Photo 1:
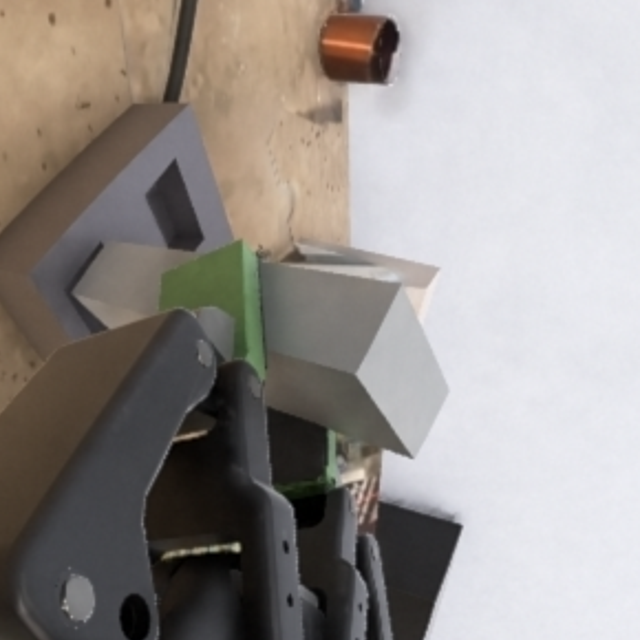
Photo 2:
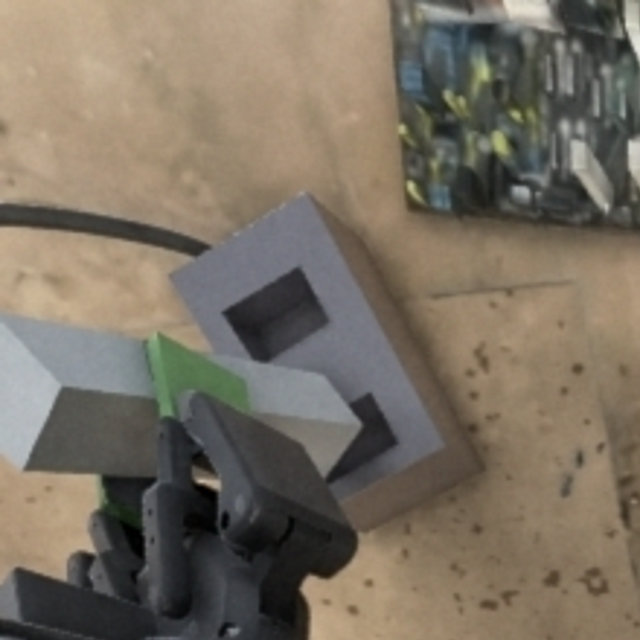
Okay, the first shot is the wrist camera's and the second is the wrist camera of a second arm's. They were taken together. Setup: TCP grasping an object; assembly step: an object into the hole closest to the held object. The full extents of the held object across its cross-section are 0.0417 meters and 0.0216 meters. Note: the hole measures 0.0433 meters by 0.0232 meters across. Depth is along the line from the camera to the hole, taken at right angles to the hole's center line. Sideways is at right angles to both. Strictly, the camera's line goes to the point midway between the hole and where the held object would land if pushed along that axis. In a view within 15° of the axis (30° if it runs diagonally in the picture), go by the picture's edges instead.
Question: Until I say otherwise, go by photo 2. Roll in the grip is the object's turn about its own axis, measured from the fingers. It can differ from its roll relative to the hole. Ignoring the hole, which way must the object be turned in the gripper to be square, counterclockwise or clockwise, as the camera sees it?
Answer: It must be turned clockwise in the gripper.
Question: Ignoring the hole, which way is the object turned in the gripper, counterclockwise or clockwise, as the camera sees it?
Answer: It's turned counterclockwise in the gripper.
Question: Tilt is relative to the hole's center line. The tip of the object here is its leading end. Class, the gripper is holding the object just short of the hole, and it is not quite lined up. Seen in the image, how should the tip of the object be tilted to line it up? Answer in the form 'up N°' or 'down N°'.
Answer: down 17°
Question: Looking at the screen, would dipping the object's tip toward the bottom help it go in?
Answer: Yes
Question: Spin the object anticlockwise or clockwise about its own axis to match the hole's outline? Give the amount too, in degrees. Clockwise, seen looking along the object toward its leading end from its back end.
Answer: Clockwise, 8 deg
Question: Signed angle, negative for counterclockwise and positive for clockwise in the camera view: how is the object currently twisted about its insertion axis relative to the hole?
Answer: -8°
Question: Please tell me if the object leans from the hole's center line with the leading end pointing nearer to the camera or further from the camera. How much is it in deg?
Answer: Nearer, 1 deg
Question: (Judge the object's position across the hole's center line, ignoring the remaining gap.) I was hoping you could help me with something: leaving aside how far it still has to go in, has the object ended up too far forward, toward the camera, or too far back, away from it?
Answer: back
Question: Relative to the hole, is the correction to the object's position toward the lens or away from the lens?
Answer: Toward the lens
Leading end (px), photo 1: (126, 304)
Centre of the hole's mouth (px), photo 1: (106, 306)
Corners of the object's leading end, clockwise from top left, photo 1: (108, 241), (176, 316), (143, 363), (69, 290)
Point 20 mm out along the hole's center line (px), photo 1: (149, 317)
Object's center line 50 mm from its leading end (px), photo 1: (223, 331)
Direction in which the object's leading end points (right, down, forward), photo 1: [-0.72, -0.19, 0.67]
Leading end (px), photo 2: (320, 432)
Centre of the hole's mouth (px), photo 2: (348, 439)
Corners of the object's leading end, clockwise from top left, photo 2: (322, 374), (365, 427), (318, 485), (277, 437)
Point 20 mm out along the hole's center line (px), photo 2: (310, 421)
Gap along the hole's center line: 0.011 m
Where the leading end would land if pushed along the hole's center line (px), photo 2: (341, 442)
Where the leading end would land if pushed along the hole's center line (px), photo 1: (102, 298)
